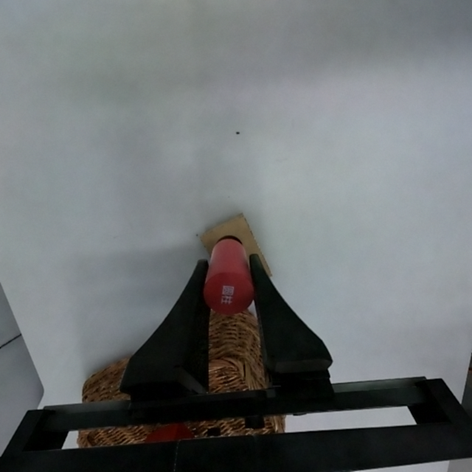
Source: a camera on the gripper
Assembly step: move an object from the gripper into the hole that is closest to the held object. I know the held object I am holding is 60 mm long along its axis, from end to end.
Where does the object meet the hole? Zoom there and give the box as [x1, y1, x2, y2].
[170, 190, 290, 310]
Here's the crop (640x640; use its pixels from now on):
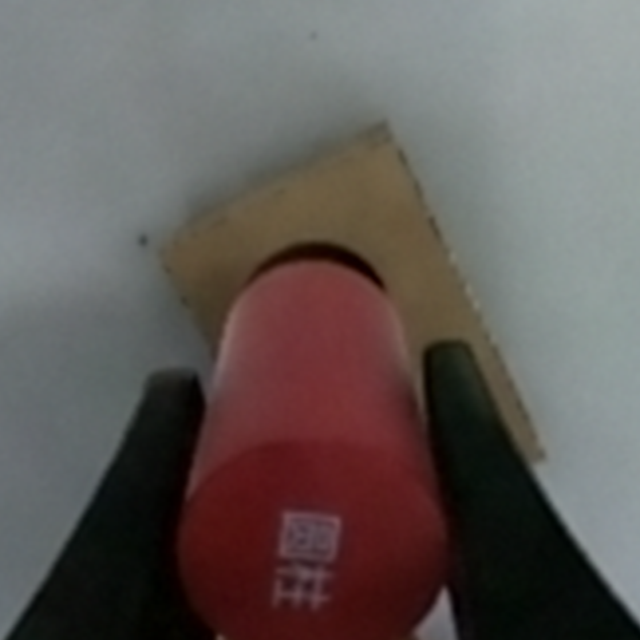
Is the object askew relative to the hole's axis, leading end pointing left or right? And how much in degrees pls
2° left
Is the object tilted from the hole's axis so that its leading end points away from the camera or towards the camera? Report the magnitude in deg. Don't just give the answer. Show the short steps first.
If it were straight, the object would be seen about 18° from end-on
It's seen about 23° from end-on
Its tail end leans 23 - 18 = 5° away from the camera, so its leading end points towards the camera
=> 5° towards
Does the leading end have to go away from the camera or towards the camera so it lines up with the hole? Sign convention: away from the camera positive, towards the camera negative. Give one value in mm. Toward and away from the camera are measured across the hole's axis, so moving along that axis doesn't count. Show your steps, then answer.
Leading end at (314, 342), hole at (314, 313)
Gap along the axis ≈ 35.9 mm
Pushed straight in, it lands at (322, 287)
Its miss has a component of 27.0 px towards the camera
Scale that way ≈ 4.79 px/mm
Offset = 27.0 / 4.79 = 5.6 mm
=> +5.6
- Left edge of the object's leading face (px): (226, 330)
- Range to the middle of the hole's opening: 19.5 cm
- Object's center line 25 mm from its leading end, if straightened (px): (305, 398)
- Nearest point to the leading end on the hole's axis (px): (304, 374)
